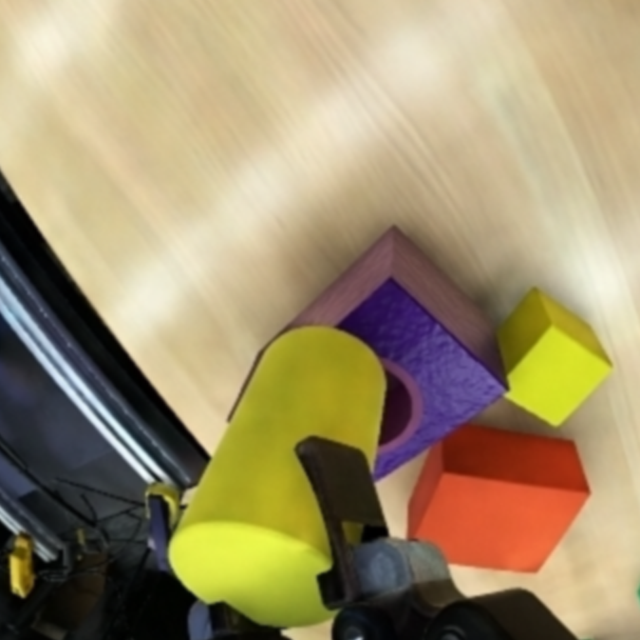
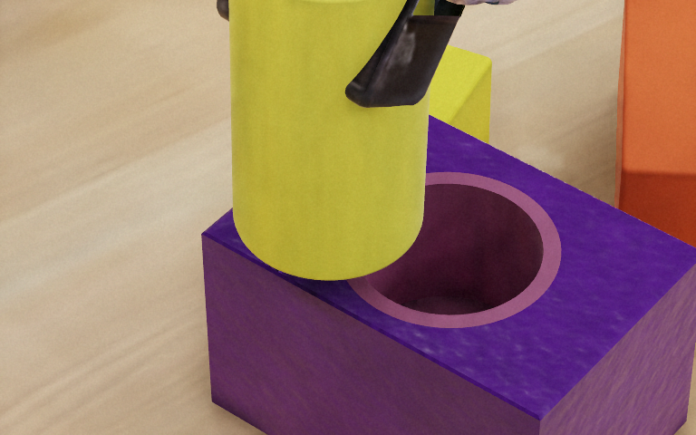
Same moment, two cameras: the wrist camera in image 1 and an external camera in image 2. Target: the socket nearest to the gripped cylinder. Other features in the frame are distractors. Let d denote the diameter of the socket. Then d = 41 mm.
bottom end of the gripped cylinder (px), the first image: (322, 379)
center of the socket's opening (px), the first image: (356, 408)
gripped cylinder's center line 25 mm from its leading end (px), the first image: (306, 431)
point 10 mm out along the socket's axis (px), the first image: (354, 425)
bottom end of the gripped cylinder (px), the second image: (328, 214)
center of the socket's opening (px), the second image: (448, 247)
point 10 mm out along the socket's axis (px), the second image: (449, 213)
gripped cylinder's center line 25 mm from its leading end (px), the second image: (329, 126)
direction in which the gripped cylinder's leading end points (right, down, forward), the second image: [-0.02, 0.70, 0.71]
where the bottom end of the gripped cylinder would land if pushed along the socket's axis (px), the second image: (329, 285)
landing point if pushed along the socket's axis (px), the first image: (331, 344)
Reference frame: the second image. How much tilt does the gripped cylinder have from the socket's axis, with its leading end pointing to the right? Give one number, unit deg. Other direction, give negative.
-1
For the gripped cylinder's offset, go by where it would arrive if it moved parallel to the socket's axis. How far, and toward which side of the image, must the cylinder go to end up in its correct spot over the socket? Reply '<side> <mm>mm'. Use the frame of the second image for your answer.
right 26mm
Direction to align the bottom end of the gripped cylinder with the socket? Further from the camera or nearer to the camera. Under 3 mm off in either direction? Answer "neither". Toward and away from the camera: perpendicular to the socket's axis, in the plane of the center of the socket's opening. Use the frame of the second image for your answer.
further
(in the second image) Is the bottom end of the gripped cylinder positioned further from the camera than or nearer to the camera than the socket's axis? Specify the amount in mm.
nearer, 12 mm
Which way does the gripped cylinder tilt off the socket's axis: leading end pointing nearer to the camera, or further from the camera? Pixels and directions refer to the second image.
further
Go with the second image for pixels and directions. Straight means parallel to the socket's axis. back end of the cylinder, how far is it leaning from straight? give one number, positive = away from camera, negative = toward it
-2°
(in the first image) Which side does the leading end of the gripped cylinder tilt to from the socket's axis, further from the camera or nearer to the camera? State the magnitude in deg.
nearer, 1 degree
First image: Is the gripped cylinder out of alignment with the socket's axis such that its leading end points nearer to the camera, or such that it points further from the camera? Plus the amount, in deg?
nearer, 1 degree
